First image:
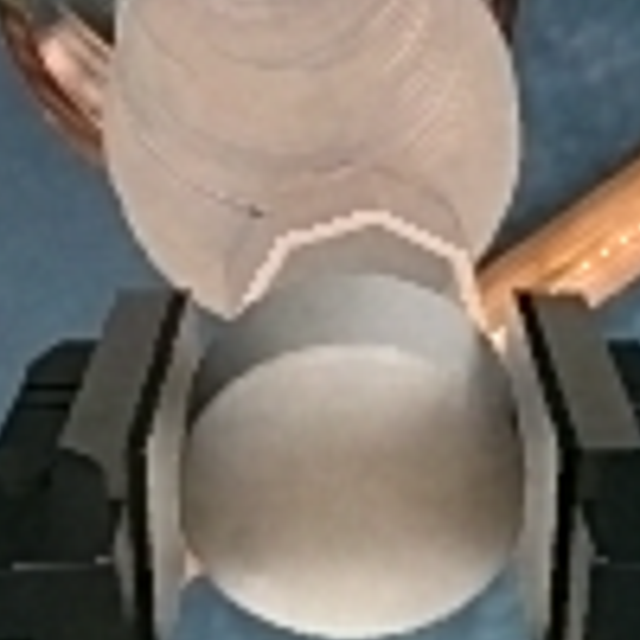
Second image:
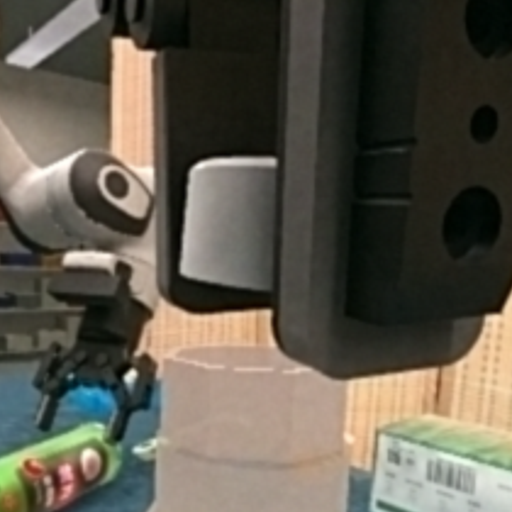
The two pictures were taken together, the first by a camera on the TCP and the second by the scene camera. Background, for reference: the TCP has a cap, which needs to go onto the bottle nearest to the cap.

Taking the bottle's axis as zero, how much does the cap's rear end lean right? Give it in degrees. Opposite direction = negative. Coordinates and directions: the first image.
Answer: -6

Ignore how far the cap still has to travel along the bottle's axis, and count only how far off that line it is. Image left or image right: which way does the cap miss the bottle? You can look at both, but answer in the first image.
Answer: Image left

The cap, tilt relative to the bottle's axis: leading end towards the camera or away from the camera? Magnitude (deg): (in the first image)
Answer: 1° towards

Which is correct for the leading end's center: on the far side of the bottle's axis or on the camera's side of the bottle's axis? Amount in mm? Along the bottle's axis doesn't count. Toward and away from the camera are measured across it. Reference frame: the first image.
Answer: 4.2 mm to the far side

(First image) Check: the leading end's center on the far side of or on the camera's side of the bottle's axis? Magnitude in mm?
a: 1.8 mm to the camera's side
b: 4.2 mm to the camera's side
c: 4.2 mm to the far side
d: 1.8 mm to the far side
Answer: c
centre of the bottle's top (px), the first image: [361, 328]
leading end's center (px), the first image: [351, 421]
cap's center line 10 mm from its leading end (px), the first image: [351, 480]
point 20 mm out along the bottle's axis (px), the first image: [385, 430]
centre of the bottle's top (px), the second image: [253, 355]
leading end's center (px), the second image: [294, 283]
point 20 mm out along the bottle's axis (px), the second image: [260, 204]
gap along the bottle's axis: 9.8 mm
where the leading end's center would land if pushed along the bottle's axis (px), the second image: [291, 356]
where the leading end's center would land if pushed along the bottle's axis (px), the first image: [341, 372]

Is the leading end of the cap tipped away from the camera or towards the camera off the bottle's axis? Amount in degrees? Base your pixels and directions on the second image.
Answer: 3° away

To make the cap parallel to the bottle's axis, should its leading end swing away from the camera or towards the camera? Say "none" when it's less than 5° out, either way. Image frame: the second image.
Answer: none
